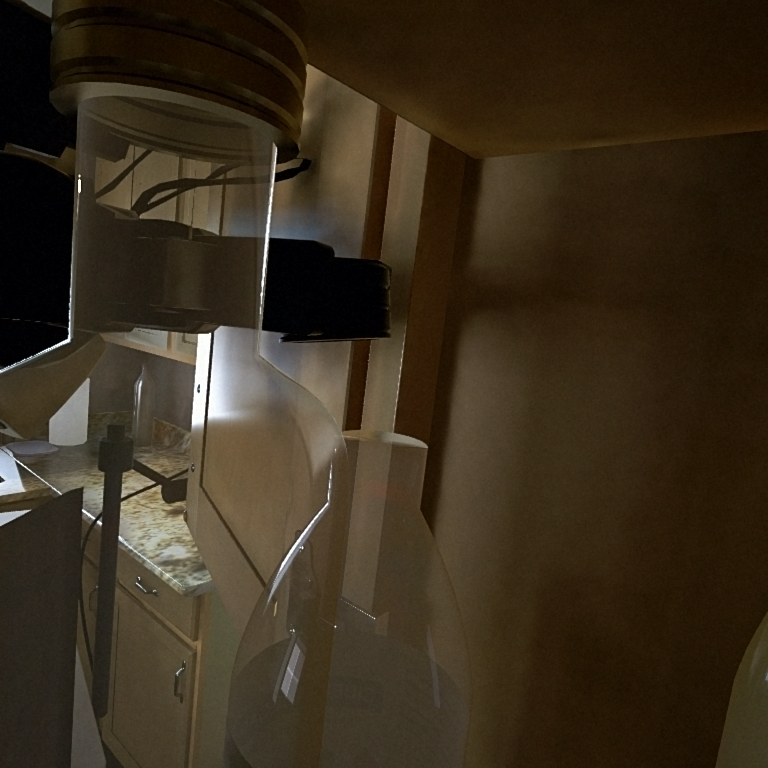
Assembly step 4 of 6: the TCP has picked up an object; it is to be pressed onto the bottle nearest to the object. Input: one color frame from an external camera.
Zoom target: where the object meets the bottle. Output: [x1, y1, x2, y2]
[160, 220, 450, 510]
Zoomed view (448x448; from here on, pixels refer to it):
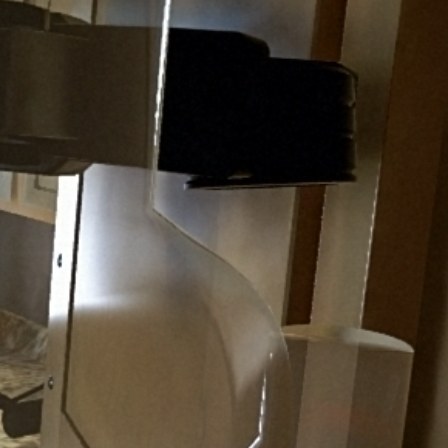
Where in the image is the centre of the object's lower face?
[272, 186]
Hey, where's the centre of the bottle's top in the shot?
[341, 342]
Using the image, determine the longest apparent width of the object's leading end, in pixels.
174 px
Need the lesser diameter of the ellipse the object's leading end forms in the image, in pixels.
3 px
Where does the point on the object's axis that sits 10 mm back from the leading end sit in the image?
[269, 128]
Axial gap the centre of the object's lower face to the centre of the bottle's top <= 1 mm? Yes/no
No
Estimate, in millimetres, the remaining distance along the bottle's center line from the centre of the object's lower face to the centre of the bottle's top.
24.8 mm
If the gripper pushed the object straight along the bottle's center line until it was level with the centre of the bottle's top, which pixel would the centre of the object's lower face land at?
[257, 327]
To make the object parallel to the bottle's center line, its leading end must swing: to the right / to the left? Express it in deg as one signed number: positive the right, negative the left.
-9
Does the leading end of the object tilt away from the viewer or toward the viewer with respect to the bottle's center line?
Toward
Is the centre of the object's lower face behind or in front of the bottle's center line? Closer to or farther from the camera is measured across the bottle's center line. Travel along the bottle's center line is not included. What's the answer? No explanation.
Behind
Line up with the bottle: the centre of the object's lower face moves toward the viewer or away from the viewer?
Toward
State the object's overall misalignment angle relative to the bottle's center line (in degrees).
10 deg
